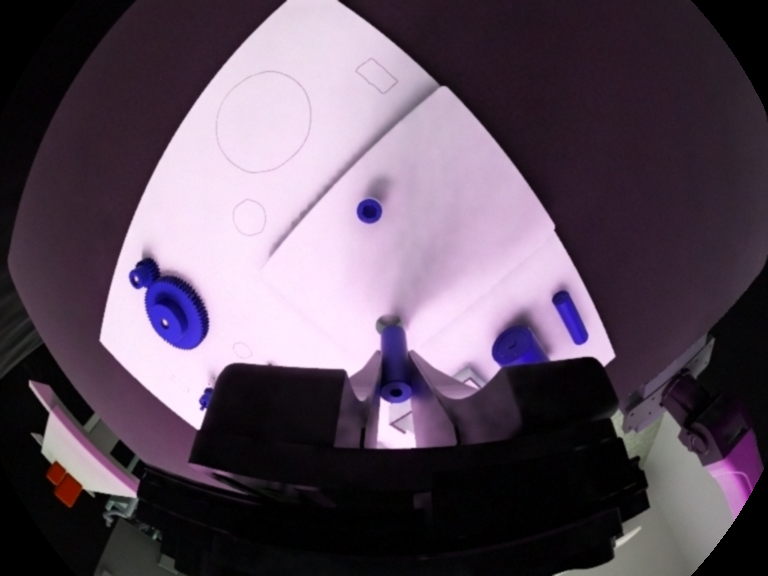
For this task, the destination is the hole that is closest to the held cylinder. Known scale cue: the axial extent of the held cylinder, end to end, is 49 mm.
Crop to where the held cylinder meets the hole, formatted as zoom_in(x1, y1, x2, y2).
zoom_in(330, 260, 470, 400)
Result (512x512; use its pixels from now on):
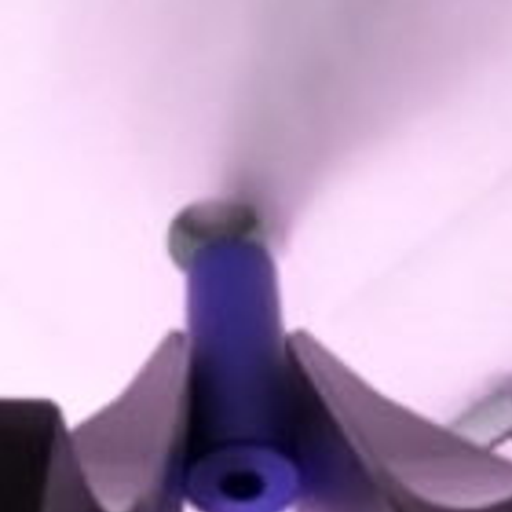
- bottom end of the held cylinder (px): (231, 276)
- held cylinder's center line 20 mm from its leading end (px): (235, 350)
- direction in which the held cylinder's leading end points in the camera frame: [0.00, -0.41, 0.91]
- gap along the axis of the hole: 6 mm
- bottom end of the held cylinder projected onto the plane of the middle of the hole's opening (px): (230, 256)
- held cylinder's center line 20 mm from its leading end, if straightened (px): (234, 349)
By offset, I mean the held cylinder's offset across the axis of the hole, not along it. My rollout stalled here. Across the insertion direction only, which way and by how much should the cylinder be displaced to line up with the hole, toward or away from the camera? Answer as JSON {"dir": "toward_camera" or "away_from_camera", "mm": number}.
{"dir": "toward_camera", "mm": 3}
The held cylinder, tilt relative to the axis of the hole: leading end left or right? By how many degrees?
0°
